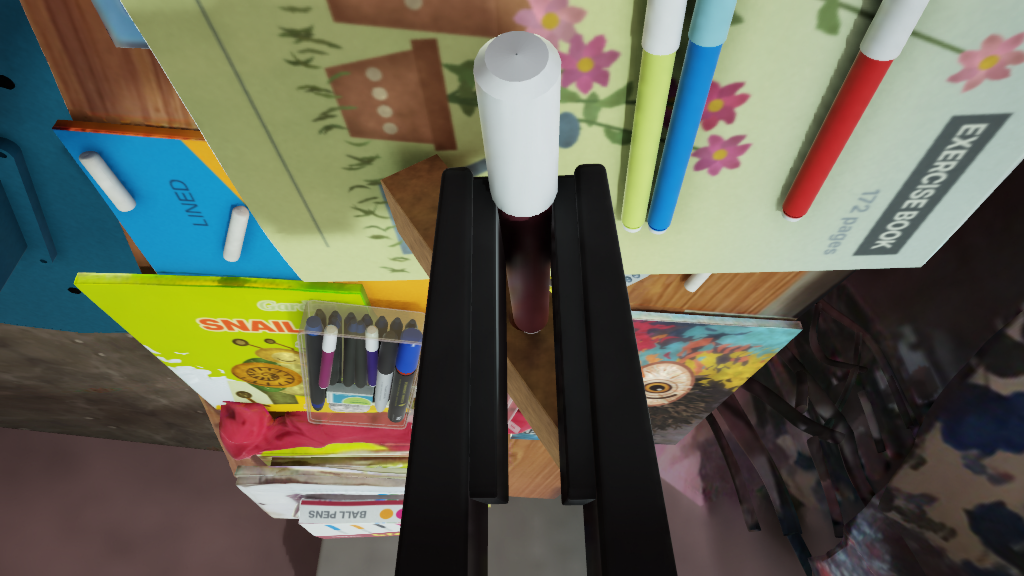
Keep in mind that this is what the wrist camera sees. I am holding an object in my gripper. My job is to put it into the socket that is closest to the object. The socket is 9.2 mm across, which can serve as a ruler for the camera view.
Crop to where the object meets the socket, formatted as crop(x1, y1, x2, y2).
crop(450, 210, 630, 390)
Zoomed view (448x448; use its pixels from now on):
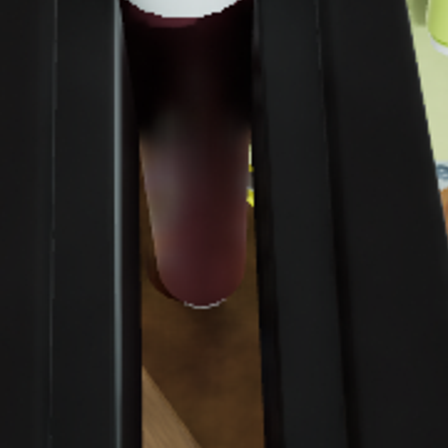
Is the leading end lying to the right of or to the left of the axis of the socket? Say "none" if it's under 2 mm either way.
none
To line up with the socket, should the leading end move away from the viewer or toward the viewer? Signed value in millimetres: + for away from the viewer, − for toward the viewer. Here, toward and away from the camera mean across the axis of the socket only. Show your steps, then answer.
Leading end at (202, 279), socket at (192, 261)
Gap along the axis ≈ 2.2 mm
Pushed straight in, it lands at (203, 291)
Its miss has a component of 30.1 px toward the viewer
Scale that way ≈ 8.92 px/mm
Offset = 30.1 / 8.92 = 3.4 mm
Final answer: 3.4
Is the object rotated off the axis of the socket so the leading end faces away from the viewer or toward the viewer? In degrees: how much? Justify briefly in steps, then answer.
If it were straight, the object would be seen about 31° from end-on
It's seen about 17° from end-on
Its tail end leans 31 - 17 = 14° toward the viewer, so its leading end points away from the viewer
Final answer: 14° away
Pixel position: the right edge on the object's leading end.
(236, 277)
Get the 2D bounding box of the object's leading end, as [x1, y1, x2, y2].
[168, 247, 236, 312]
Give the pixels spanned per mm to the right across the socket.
10.3
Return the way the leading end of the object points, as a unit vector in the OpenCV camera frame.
[0.05, 0.35, 0.94]
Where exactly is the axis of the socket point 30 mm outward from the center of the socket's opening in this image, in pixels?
(180, 64)
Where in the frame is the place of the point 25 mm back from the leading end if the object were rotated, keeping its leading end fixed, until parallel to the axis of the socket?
(194, 119)
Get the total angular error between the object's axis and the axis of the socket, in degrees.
14
